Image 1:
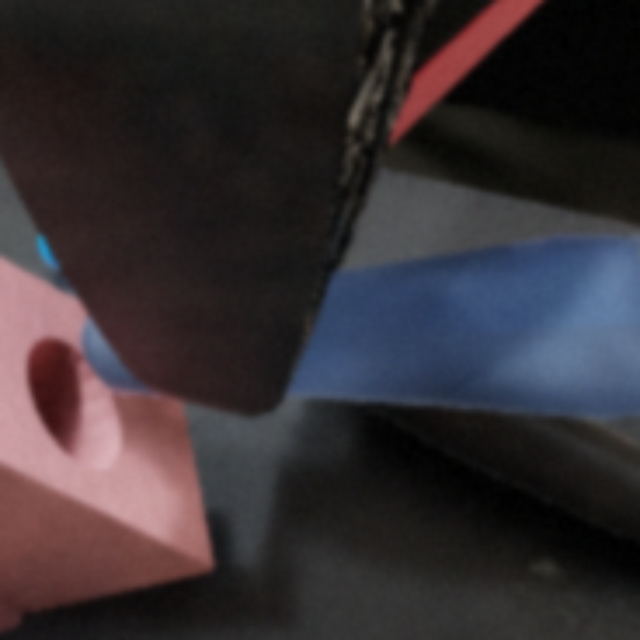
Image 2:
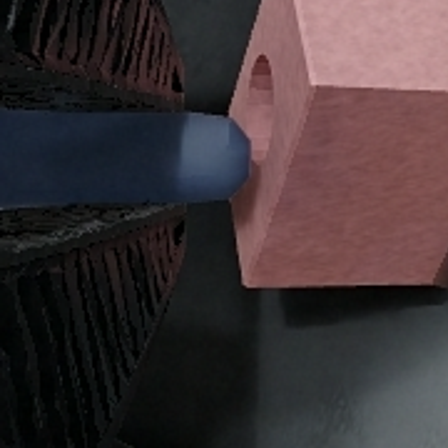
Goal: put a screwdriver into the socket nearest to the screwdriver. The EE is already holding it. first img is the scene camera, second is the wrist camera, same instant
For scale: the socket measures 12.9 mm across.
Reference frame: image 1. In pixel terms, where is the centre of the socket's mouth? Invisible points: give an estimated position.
[74, 401]

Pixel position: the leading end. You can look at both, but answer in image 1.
[90, 345]

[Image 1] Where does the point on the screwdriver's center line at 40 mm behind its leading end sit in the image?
[597, 325]

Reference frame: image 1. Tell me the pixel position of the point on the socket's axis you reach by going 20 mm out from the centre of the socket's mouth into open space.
[265, 333]

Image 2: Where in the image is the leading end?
[250, 158]

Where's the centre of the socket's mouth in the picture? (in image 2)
[259, 109]

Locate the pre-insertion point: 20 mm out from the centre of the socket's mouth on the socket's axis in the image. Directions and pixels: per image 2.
[76, 102]

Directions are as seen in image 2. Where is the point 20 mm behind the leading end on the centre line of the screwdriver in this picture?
[65, 156]

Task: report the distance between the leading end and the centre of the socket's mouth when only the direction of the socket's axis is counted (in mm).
1.6 mm

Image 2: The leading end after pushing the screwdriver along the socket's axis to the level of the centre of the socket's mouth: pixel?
[264, 158]

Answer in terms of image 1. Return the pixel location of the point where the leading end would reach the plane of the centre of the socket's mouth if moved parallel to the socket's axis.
[77, 350]

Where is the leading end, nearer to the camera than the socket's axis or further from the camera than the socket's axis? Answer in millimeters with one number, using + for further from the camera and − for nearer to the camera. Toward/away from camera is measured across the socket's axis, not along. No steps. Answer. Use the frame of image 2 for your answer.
-2.9

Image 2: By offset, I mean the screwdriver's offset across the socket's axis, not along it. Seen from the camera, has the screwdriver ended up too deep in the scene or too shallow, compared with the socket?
Too shallow

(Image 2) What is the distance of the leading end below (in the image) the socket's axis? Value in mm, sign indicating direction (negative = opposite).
5.8

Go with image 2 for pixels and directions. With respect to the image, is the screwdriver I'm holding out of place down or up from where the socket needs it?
down

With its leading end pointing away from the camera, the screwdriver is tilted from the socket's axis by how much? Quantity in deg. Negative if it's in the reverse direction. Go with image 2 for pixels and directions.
-19

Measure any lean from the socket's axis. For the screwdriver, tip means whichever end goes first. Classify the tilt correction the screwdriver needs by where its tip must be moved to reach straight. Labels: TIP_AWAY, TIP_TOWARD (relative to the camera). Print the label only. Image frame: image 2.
TIP_AWAY
